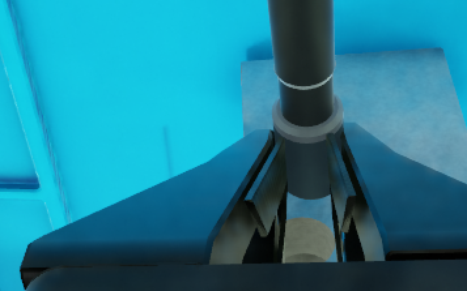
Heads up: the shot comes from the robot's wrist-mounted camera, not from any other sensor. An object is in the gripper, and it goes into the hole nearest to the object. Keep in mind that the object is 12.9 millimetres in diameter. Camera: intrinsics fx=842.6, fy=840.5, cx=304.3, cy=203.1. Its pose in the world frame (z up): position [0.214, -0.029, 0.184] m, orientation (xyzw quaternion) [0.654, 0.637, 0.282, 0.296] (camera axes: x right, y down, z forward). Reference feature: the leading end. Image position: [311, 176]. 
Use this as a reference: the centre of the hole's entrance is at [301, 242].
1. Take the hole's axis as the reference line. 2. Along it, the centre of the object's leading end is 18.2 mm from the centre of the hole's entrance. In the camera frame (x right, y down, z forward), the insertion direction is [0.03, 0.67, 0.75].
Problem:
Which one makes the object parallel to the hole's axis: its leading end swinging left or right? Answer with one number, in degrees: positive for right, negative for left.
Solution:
-1

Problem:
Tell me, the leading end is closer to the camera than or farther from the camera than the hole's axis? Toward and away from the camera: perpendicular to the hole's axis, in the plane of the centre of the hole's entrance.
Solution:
Farther

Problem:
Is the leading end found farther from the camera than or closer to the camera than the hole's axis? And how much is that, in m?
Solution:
0.0022 m farther

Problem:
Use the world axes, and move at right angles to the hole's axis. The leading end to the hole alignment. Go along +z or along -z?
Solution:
+z

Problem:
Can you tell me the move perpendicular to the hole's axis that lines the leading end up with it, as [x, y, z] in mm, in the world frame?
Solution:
[0.0, -2.7, 2.3]

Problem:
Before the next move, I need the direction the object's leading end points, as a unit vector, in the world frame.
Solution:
[1.00, 0.02, -0.09]

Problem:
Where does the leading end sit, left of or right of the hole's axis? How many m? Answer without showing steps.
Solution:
0.0028 m right

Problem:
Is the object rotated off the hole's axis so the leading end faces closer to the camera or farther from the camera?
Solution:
Farther

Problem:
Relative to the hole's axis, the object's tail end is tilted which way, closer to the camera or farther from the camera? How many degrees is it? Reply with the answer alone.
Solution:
5° closer
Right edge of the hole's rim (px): [335, 241]
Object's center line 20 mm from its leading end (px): [307, 107]
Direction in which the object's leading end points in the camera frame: [0.05, 0.60, 0.80]
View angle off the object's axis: 39°
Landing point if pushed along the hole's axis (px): [313, 234]
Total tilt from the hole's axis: 5°
